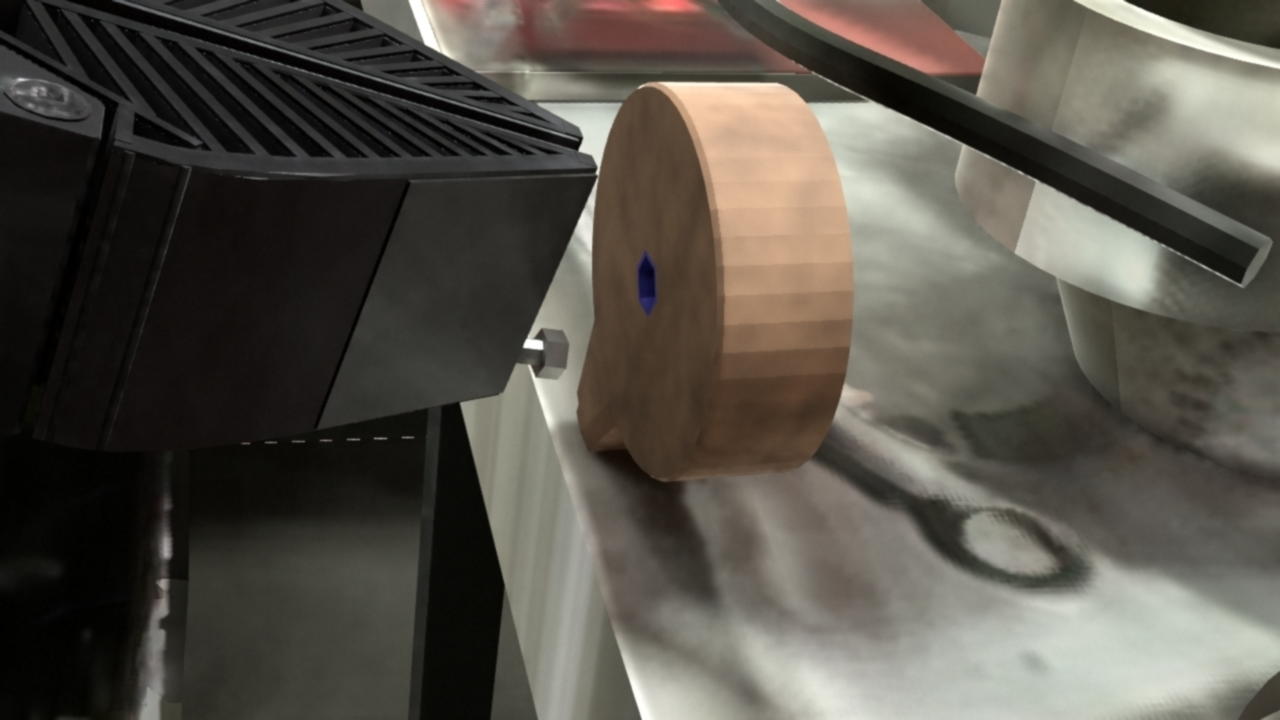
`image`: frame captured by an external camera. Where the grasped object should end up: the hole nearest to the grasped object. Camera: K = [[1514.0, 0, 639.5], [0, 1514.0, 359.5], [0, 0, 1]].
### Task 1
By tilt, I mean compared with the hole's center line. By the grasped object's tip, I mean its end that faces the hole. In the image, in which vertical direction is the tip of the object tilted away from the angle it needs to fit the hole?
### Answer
Down
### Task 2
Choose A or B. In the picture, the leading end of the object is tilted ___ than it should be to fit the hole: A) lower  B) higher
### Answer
A
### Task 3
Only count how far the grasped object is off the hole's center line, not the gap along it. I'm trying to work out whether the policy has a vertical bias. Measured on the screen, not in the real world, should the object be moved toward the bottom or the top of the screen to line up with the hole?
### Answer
Top
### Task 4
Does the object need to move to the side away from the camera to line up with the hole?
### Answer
Yes
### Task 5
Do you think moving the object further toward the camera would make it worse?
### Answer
Yes
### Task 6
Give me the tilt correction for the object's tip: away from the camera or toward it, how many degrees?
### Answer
Toward the camera, 6°
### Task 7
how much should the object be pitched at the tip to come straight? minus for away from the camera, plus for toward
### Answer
+6°
